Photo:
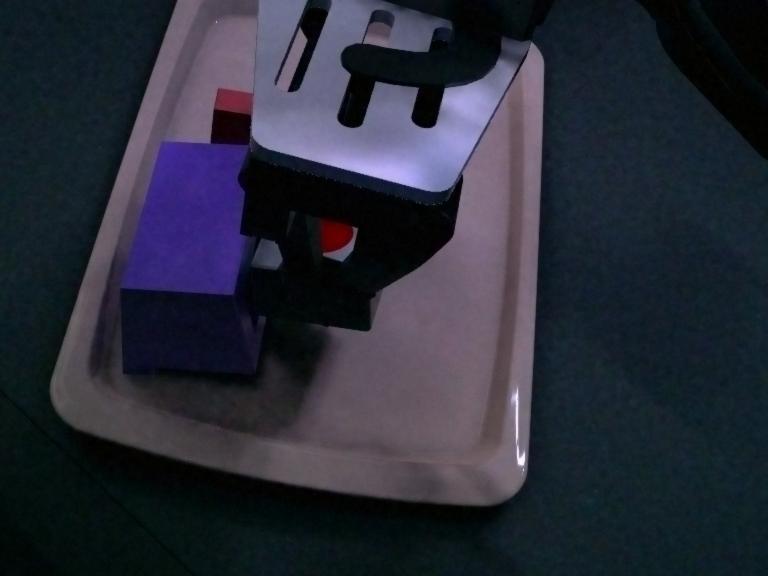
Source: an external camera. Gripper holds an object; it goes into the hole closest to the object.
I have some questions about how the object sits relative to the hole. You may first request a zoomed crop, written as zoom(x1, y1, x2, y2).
zoom(170, 90, 460, 380)
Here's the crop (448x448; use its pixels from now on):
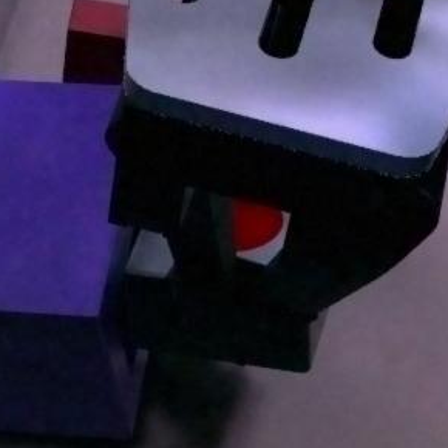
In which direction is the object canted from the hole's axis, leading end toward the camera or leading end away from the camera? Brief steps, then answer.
If it were straight, the object would be seen about 78° from end-on
It's seen about 76° from end-on
Its tail end leans 78 - 76 = 2° toward the camera, so its leading end points away from the camera
Answer: Away
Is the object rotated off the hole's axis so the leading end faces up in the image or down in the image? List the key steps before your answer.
Leading end at (150, 250)
20 mm back along its center line: (247, 261)
If it were straight, that would be at (248, 256)
The difference has a component of 5.5 px down in the image
At about 5.0 px/mm, that's 5.5 / 5.0 = 1.1 mm
Its tail end leans asin(1.1 / 20) = 3° that way, so its leading end points up in the image
Answer: Up
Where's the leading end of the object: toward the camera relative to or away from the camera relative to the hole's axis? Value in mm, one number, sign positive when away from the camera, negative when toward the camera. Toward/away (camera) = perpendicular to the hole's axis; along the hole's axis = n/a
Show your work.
Leading end at (150, 250), hole at (139, 268)
Gap along the axis ≈ 1.3 mm
Pushed straight in, it lands at (144, 250)
Its miss has a component of 3.4 px away from the camera
Scale that way ≈ 1.02 px/mm
Offset = 3.4 / 1.02 = 3.3 mm
Answer: 3.3
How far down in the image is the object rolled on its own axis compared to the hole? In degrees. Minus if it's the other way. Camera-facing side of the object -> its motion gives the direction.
-14
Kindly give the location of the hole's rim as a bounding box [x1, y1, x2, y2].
[115, 159, 161, 379]
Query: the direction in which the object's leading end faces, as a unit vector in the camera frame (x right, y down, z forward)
[-0.98, -0.12, 0.14]
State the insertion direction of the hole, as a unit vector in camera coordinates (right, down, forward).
[-0.99, -0.06, 0.10]
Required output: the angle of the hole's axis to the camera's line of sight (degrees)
78°
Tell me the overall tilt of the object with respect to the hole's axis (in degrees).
4°
